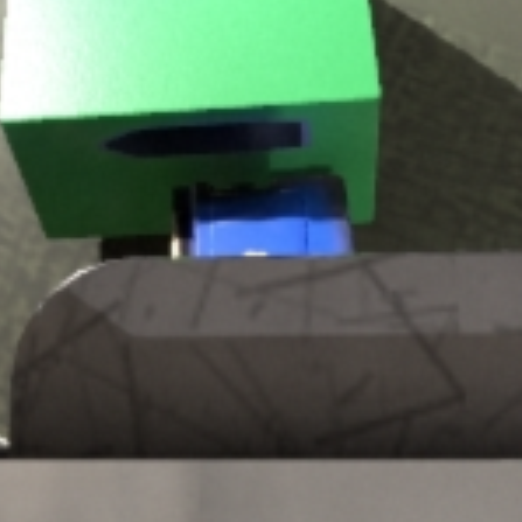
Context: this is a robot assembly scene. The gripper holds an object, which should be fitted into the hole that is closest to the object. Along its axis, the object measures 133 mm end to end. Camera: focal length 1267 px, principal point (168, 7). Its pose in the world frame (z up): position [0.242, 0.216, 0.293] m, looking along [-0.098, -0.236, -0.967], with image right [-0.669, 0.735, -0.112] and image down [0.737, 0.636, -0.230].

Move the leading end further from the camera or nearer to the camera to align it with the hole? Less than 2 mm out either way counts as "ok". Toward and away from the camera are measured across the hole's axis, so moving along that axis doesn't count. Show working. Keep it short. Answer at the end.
Leading end at (257, 185), hole at (203, 139)
Gap along the axis ≈ 3.1 mm
Pushed straight in, it lands at (256, 170)
Its miss has a component of 33.2 px further from the camera
Scale that way ≈ 2.62 px/mm
Offset = 33.2 / 2.62 = 12.7 mm
Answer: nearer
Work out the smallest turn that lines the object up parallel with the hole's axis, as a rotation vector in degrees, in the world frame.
[-10, 10, 0]
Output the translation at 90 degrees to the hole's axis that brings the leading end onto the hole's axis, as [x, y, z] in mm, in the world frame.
[2.9, -10.1, 12.2]
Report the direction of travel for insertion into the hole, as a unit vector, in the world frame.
[-0.64, -0.66, -0.39]
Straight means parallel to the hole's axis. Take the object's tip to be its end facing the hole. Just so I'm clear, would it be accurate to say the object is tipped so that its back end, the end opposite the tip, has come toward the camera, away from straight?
Yes
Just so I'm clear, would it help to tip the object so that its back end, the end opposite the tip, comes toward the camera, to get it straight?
No
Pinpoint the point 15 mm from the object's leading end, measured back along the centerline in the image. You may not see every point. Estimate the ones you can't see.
(260, 245)
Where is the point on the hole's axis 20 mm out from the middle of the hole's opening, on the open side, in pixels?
(205, 237)
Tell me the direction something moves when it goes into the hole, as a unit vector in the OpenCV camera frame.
[-0.01, -0.80, 0.60]
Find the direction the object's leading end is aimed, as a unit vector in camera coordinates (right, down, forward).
[0.01, -0.63, 0.78]
